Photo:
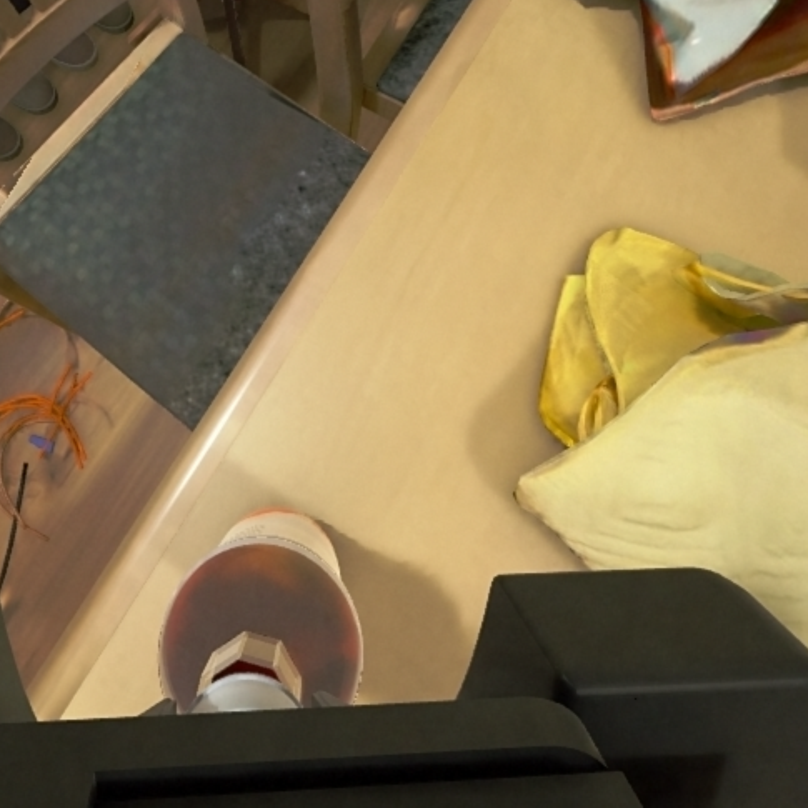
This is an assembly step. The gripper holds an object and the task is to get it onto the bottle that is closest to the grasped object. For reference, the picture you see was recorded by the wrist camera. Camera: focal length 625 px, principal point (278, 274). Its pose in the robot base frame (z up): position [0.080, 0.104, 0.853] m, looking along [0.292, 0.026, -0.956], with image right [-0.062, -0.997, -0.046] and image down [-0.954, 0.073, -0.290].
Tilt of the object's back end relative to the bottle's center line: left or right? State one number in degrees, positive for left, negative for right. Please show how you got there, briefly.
Leading end at (244, 753)
10 mm back along its center line: (244, 773)
If it were straight, that would be at (240, 774)
The difference has a component of 4.2 px right
At about 4.82 px/mm, that's 4.2 / 4.82 = 0.9 mm
Its back end leans asin(0.9 / 10) = 5° that way, so its leading end points left
Final answer: -5
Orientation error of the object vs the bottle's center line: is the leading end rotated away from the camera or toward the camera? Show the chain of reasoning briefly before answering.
If it were straight, the object would be seen about 21° from end-on
It's seen about 19° from end-on
Its back end leans 21 - 19 = 2° toward the camera, so its leading end points away from the camera
Final answer: Away
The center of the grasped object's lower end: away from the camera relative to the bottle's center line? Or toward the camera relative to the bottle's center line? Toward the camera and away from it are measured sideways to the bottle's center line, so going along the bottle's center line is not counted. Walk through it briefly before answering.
Leading end at (244, 753), bottle at (244, 714)
Gap along the axis ≈ 3.6 mm
Pushed straight on, it lands at (246, 746)
Its miss has a component of 30.5 px away from the camera
Scale that way ≈ 4.98 px/mm
Offset = 30.5 / 4.98 = 6.1 mm
Final answer: Away
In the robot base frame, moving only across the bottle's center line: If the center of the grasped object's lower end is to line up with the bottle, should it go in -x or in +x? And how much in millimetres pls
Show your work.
Move right ≈ -2.1 mm, along [-0.31, -0.95, 0.00]
Move away from the camera ≈ -6.1 mm, along [-0.95, 0.31, 0.00]
x: -2.1 × -0.31 + -6.1 × -0.95 = 6.4 mm
Final answer: 6.4 mm +x
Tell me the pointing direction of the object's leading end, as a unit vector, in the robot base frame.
[-0.02, 0.10, -0.99]
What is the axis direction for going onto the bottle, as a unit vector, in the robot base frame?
[0.00, 0.00, -1.00]
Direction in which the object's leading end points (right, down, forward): [-0.05, 0.32, 0.95]
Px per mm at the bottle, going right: 4.3
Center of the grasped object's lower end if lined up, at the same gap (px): (243, 720)
